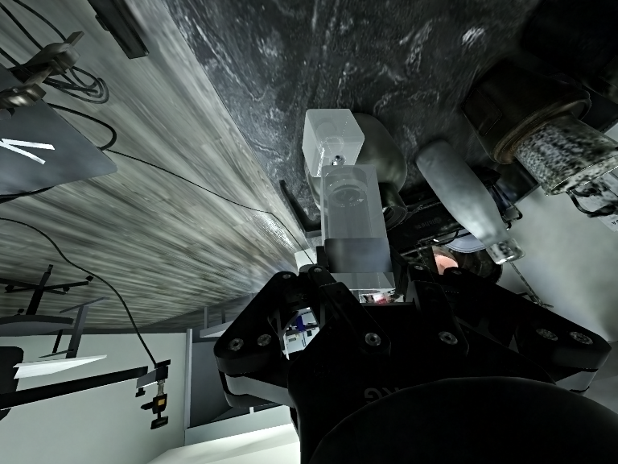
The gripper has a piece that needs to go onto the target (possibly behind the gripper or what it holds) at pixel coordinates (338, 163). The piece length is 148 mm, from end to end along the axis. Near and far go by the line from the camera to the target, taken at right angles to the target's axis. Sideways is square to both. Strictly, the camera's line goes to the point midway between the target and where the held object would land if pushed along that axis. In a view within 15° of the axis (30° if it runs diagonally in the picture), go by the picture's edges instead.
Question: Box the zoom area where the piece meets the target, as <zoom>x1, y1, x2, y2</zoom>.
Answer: <zoom>280, 150, 380, 250</zoom>
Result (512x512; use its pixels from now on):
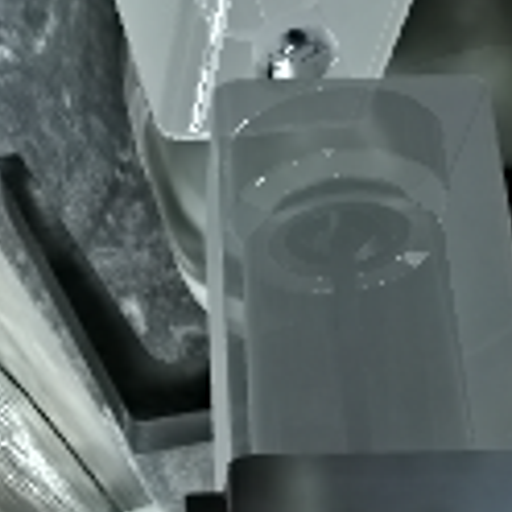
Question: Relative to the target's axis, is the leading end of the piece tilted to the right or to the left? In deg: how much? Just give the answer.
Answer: Right, 14 degrees
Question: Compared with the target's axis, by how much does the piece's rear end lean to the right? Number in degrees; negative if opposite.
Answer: -14
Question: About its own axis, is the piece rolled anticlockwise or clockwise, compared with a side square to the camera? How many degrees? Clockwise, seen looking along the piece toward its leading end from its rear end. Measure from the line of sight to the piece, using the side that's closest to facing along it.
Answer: Clockwise, 12 degrees
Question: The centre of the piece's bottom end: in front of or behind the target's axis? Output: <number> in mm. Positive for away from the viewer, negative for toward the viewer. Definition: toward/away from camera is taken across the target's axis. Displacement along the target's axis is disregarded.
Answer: 7.6
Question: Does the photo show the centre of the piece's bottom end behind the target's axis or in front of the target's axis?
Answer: Behind
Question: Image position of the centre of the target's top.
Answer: (302, 71)
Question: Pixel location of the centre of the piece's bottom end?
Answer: (332, 158)
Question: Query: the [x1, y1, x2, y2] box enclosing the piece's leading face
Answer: [203, 71, 492, 228]
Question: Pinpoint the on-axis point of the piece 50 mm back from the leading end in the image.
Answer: (355, 401)
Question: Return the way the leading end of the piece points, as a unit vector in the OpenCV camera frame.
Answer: [-0.02, -0.93, 0.38]
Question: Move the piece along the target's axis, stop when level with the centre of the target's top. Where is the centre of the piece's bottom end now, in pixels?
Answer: (306, 99)
